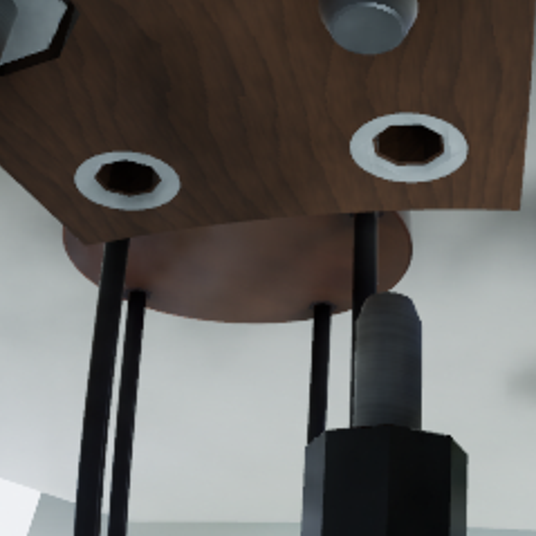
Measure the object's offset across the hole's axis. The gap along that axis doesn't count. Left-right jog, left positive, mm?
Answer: -3.5 mm
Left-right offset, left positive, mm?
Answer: 3.5 mm
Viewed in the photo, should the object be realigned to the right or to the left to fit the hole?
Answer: Right
